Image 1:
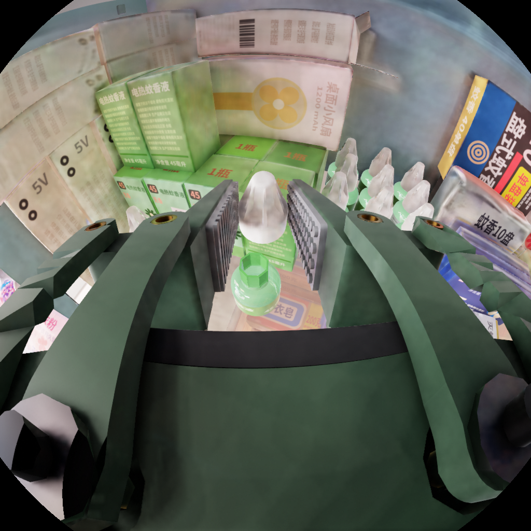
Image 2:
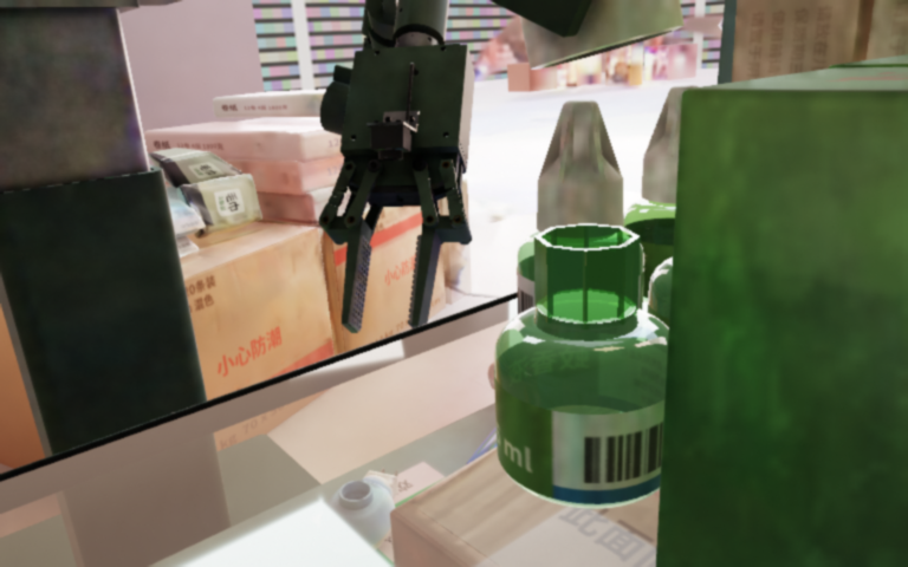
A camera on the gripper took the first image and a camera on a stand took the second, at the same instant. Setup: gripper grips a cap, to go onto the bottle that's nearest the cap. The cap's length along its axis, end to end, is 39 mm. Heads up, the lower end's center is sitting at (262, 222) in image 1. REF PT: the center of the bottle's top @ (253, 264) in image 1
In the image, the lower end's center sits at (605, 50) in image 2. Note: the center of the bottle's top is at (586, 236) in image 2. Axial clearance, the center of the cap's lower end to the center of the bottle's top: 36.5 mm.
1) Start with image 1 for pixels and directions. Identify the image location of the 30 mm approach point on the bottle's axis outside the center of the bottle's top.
(251, 237)
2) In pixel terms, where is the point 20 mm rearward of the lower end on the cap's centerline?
(263, 203)
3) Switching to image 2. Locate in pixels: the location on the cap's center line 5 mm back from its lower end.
(599, 21)
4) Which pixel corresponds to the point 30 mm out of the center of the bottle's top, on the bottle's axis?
(587, 86)
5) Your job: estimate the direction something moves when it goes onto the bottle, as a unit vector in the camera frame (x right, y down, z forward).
[0.05, 0.94, 0.33]
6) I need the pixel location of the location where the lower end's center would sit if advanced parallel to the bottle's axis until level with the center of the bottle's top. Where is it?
(602, 247)
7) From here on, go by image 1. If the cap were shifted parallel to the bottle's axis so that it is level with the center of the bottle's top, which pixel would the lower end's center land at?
(263, 257)
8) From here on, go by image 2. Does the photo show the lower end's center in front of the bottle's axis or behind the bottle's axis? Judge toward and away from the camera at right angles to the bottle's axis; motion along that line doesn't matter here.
In front
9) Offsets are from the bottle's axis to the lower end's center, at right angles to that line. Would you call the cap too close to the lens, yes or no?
Yes
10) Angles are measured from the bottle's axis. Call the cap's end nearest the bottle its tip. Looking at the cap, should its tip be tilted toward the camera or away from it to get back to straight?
away
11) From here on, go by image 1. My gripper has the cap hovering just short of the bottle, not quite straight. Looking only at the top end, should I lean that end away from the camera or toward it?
Away from the camera.
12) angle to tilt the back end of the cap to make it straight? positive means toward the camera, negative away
-13°
